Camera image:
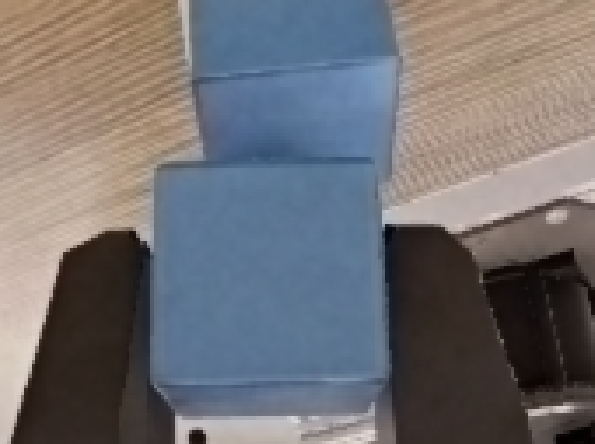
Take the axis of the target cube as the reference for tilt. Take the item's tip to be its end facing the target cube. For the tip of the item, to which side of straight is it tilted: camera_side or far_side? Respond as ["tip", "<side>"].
["tip", "camera_side"]
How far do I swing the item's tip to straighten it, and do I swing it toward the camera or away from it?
13°, away from the camera
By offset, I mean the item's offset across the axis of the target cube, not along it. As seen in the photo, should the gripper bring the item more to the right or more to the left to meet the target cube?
It should bring it more to the right.
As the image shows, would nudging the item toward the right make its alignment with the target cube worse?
No
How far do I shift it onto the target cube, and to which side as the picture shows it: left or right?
6 mm to the right
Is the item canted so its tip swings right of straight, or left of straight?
Right
